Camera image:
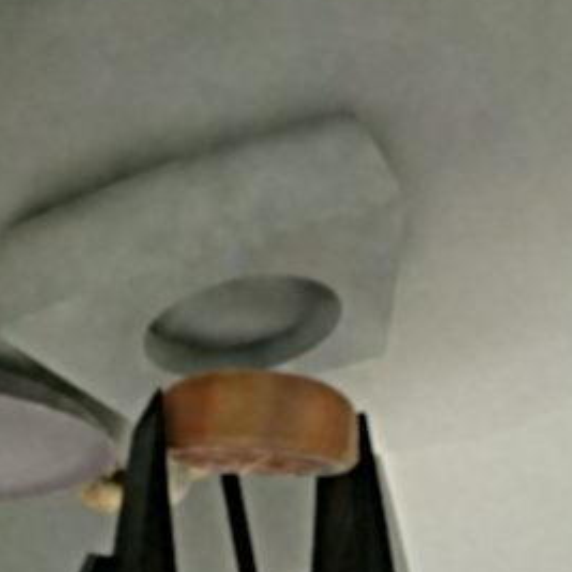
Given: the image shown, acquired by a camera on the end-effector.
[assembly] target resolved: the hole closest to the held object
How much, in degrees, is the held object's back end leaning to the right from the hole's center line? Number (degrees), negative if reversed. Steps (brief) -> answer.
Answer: Leading end at [257, 393]
20 mm back along its center line: [253, 464]
If it were straight, that would be at [272, 461]
The difference has a component of 19.7 px to the left
At about 3.72 px/mm, that's 19.7 / 3.72 = 5.3 mm
Its back end leans asin(5.3 / 20) = 15° that way, so its leading end points to the right
Answer: -15

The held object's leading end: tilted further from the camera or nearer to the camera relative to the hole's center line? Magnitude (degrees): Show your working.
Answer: If it were straight, the held object would be seen about 70° from end-on
It's seen about 74° from end-on
Its back end leans 74 - 70 = 4° further from the camera, so its leading end points nearer to the camera
Answer: 4 degrees nearer
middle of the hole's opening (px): [244, 335]
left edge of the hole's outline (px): [146, 358]
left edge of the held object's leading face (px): [174, 390]
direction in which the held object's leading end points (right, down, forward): [0.08, -0.95, 0.30]
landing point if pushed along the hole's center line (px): [244, 336]
